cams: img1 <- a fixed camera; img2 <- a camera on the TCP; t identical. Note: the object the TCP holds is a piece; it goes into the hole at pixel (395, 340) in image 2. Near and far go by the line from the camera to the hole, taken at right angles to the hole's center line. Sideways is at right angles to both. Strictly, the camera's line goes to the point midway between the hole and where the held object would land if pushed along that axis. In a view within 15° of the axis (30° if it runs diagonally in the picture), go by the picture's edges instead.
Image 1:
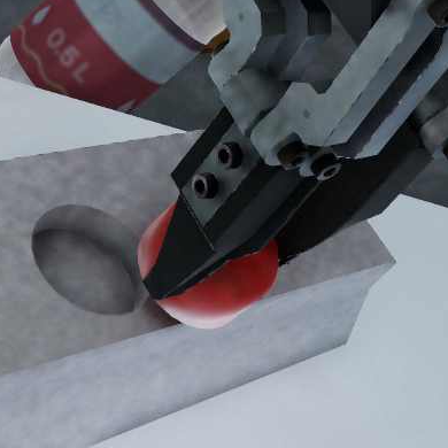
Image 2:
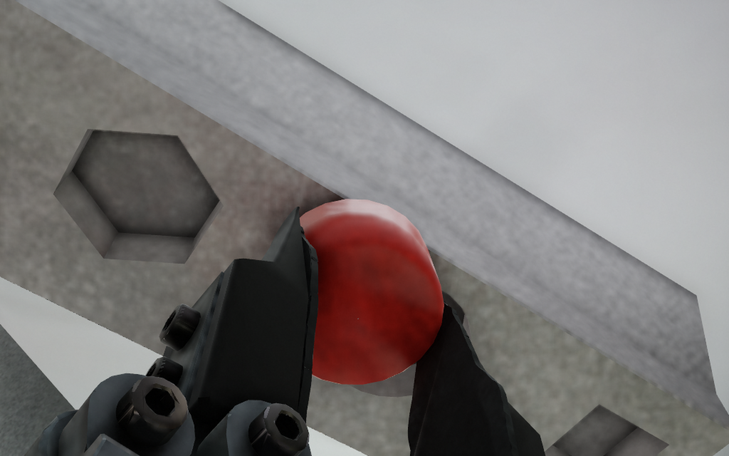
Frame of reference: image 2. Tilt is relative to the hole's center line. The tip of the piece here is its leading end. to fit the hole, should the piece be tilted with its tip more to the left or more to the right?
right
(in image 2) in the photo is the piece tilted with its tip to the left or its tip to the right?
left
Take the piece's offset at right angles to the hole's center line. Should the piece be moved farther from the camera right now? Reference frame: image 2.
Yes
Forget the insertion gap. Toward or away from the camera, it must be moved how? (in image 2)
Away from the camera
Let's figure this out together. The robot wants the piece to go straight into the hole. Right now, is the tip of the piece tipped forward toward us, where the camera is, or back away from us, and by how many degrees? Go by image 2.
Back away from us, 6 degrees.
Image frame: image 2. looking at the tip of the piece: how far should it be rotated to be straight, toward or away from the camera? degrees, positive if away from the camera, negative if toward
-6°
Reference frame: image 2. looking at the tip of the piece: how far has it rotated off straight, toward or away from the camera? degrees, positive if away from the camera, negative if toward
+6°
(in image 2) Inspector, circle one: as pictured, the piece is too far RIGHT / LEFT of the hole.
Left
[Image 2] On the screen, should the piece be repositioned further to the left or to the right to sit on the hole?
It should be repositioned further to the right.
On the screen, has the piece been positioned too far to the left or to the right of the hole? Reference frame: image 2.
It has been positioned too far to the left.
